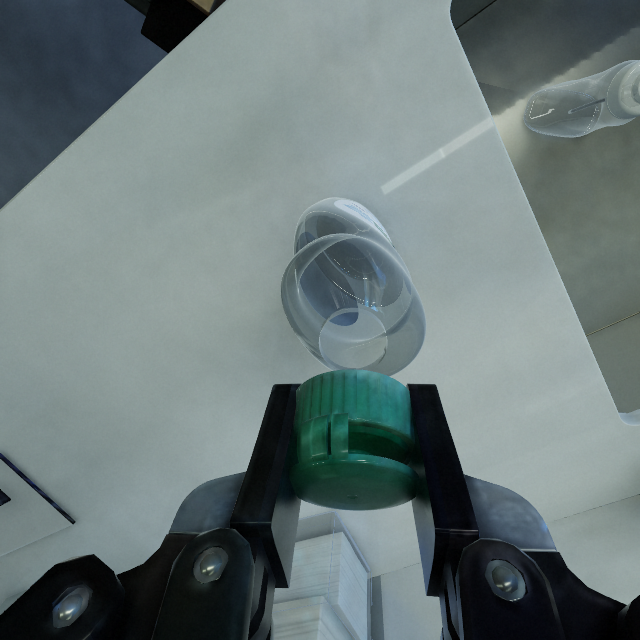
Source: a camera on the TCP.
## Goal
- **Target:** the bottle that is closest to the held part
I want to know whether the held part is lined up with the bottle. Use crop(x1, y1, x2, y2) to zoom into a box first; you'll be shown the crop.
crop(150, 200, 500, 550)
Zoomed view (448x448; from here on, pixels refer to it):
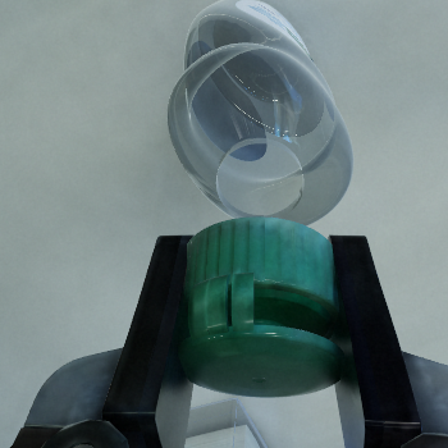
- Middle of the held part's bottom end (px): (258, 261)
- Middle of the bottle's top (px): (259, 177)
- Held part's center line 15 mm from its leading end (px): (259, 337)
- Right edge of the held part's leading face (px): (336, 263)
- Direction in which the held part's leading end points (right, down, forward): [0.06, -0.72, 0.69]
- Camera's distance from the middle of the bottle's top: 12.7 cm
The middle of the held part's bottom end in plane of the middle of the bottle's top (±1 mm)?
No
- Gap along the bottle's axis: 38.8 mm
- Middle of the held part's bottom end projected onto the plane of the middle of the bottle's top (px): (260, 178)
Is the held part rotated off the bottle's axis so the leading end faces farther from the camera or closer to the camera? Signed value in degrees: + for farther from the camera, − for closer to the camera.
-24
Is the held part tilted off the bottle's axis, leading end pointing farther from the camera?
No
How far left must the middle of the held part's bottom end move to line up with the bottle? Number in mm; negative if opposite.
0.2
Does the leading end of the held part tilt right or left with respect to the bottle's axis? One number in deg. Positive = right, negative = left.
-1
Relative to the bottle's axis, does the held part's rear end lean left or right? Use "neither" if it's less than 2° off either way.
neither
